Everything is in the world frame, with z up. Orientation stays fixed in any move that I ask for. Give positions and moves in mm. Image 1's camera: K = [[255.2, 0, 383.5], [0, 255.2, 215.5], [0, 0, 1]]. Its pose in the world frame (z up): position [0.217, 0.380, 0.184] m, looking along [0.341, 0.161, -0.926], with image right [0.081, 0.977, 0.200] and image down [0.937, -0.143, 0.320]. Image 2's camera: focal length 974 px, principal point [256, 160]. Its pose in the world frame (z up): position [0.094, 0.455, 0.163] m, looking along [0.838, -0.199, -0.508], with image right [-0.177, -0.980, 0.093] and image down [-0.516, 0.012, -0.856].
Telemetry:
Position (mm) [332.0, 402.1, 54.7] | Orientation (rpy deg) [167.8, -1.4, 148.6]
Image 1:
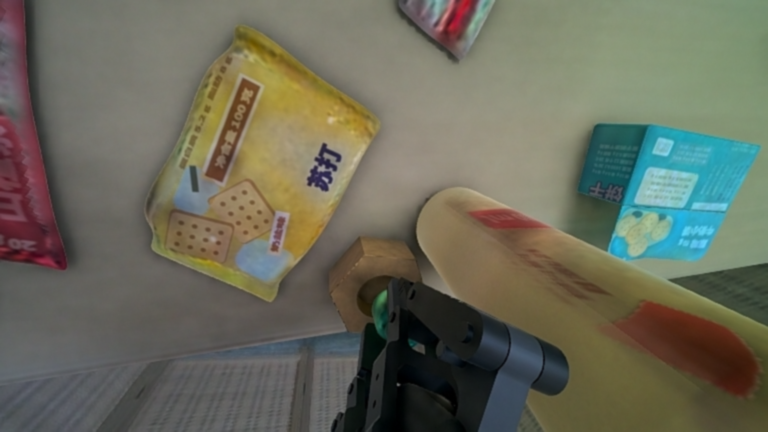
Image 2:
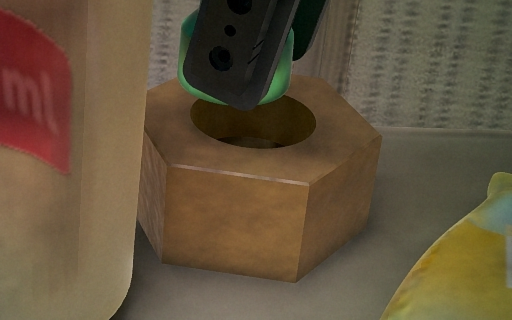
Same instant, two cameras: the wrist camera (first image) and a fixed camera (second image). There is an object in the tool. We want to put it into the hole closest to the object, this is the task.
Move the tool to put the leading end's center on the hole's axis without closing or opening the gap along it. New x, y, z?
[331.6, 395.5, 54.7]
